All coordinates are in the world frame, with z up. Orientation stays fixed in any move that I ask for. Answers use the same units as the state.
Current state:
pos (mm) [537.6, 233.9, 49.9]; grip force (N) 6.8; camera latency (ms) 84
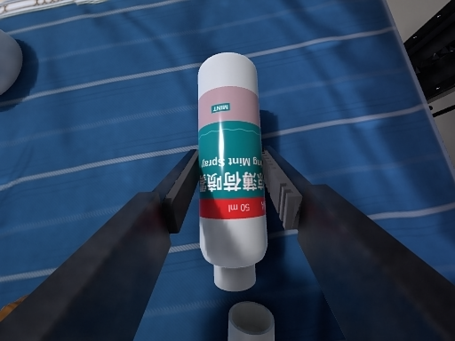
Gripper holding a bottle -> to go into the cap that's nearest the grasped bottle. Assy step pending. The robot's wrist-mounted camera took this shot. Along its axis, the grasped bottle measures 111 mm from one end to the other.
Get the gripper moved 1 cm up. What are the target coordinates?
[537.6, 233.9, 59.9]
